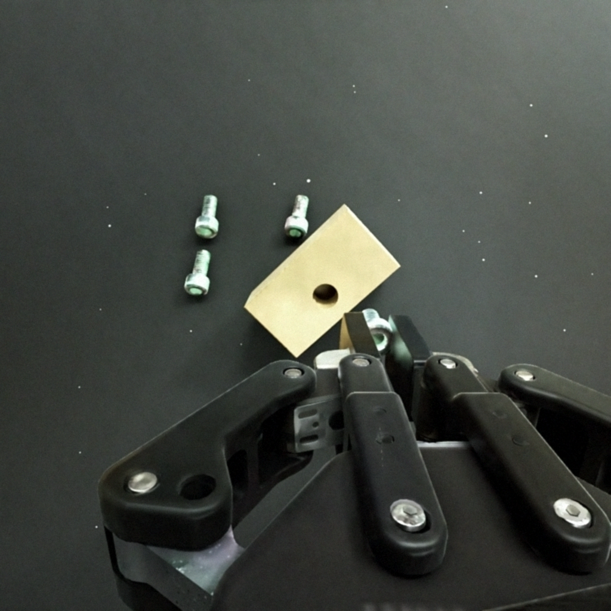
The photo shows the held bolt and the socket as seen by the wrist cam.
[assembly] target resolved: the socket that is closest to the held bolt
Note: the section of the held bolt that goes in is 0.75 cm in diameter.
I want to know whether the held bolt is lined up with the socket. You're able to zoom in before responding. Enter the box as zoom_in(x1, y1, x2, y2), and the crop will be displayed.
zoom_in(270, 230, 420, 380)
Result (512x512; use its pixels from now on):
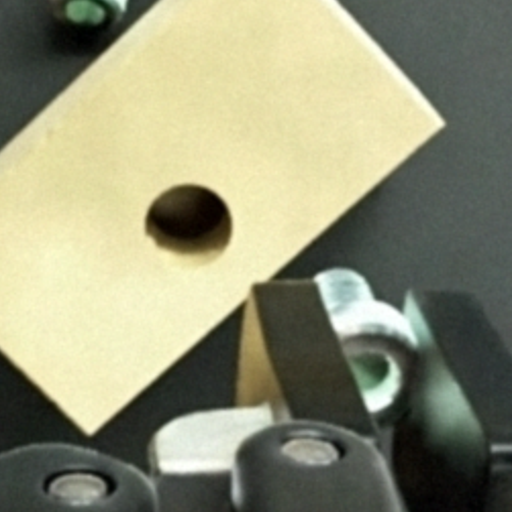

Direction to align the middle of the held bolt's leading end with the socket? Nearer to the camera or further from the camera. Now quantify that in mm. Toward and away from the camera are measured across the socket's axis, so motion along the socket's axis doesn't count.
nearer, 7 mm

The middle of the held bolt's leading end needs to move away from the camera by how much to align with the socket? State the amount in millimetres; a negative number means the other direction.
-7

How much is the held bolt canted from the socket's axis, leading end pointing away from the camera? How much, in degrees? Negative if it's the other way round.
-2
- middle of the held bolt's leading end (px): [337, 299]
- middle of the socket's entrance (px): [188, 226]
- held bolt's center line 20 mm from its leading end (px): [362, 366]
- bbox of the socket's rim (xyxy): [144, 183, 233, 268]
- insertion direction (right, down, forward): [0.02, -0.29, 0.96]
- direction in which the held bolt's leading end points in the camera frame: [0.00, -0.32, 0.95]
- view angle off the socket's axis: 16°
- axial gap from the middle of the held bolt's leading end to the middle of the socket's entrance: 18 mm
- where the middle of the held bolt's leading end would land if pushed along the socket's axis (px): [322, 255]
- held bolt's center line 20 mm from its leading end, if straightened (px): [358, 360]
